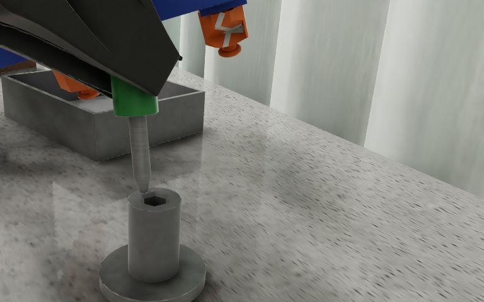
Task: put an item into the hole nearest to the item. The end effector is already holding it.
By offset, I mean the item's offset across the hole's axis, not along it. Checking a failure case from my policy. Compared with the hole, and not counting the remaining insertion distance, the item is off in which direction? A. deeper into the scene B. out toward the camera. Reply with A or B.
B
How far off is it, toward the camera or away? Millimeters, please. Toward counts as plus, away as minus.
+2.7 mm
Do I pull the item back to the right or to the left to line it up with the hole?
right
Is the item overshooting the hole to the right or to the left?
left
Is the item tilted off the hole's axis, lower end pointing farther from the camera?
no
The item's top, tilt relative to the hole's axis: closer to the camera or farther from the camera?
farther
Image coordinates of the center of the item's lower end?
(143, 192)
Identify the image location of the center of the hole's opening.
(154, 198)
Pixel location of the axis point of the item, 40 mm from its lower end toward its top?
(135, 93)
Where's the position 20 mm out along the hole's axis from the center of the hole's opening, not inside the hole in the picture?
(155, 154)
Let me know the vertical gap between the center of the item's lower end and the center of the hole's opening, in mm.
4.2 mm
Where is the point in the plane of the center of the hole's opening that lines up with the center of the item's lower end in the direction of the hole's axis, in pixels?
(143, 201)
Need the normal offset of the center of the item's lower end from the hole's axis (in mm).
5.2 mm
